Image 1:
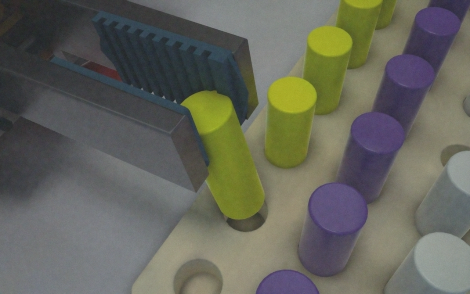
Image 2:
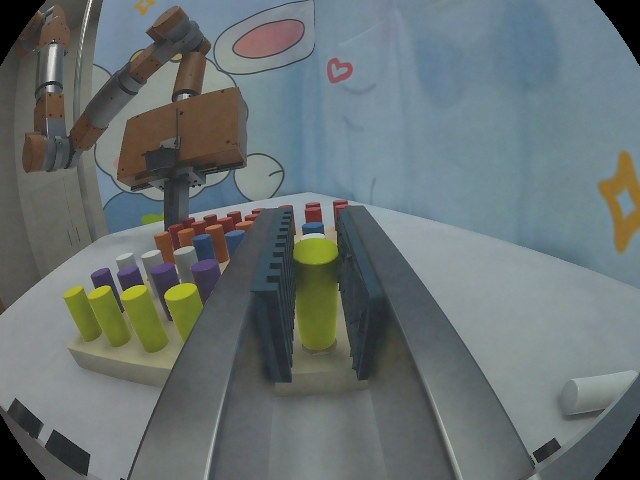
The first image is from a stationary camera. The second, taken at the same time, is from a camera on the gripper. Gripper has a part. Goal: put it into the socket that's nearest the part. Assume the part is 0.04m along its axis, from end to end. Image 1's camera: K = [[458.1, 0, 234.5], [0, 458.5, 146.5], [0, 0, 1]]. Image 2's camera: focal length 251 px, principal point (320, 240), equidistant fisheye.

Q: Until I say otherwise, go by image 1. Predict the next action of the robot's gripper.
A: Tilt the part's tail end 12.4° right and 3.3° to the near side, pivoting on its lower end. Shift the part 1.1 mm right and 1.1 mm to the near side. Then guide it straight in.
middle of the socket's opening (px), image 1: (245, 210)
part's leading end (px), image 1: (241, 199)
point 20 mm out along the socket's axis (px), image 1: (245, 176)
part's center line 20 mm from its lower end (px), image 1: (224, 160)
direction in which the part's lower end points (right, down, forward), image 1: [0.24, 0.61, 0.76]
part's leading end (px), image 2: (317, 335)
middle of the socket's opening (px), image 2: (319, 343)
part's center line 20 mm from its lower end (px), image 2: (316, 299)
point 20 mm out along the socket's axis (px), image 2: (314, 303)
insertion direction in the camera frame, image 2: [0.09, 0.94, 0.32]
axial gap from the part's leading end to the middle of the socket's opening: 5.4 mm
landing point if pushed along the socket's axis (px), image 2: (318, 345)
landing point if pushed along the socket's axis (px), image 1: (241, 207)
